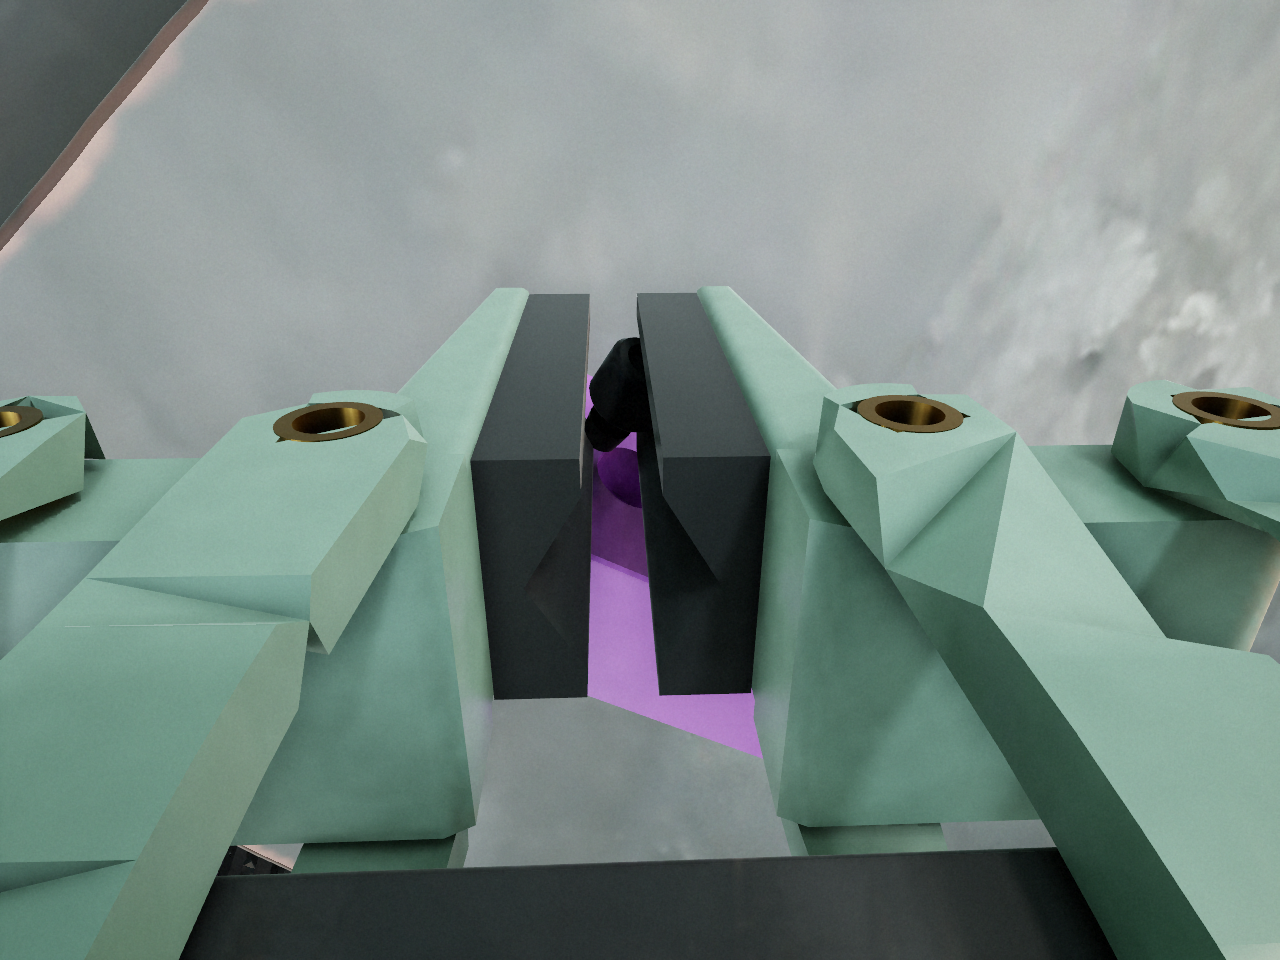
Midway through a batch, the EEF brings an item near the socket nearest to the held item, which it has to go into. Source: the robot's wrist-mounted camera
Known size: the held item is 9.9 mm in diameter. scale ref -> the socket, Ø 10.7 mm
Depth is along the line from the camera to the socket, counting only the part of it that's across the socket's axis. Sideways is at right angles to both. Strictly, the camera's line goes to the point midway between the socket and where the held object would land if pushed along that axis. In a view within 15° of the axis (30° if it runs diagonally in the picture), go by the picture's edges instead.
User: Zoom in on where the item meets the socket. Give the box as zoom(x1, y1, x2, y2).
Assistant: zoom(430, 310, 720, 600)
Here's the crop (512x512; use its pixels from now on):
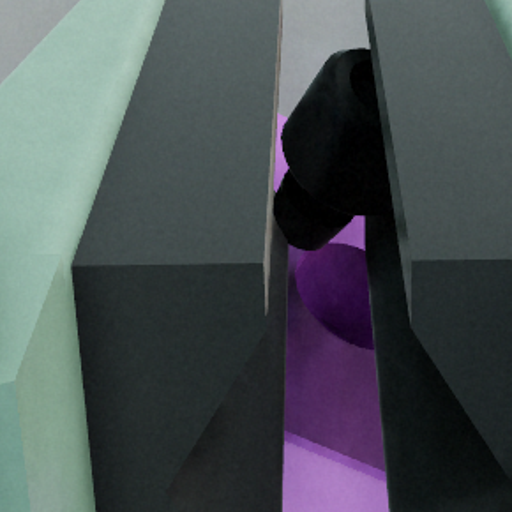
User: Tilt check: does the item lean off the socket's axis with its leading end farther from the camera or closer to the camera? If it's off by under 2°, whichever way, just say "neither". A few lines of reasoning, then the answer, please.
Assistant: If it were straight, the item would be seen about 52° from end-on
It's seen about 51° from end-on
Its rear end leans 52 - 51 = 1° closer to the camera, so its leading end points farther from the camera
Answer: neither
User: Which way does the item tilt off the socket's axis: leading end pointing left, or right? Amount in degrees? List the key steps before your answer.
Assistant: Leading end at [296, 227]
10 mm back along its center line: [361, 137]
If it were straight, that would be at [357, 134]
The difference has a component of 5.0 px right
At about 14.33 px/mm, that's 5.0 / 14.33 = 0.3 mm
Its rear end leans asin(0.3 / 10) = 2° that way, so its leading end points left
Answer: Left, 2°
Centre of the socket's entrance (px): [358, 295]
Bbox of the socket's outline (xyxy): [295, 242, 418, 350]
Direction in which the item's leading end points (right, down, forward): [-0.49, 0.60, 0.63]
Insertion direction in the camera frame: [-0.46, 0.62, 0.63]
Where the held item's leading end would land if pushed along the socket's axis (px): [277, 256]
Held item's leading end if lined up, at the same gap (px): [378, 267]
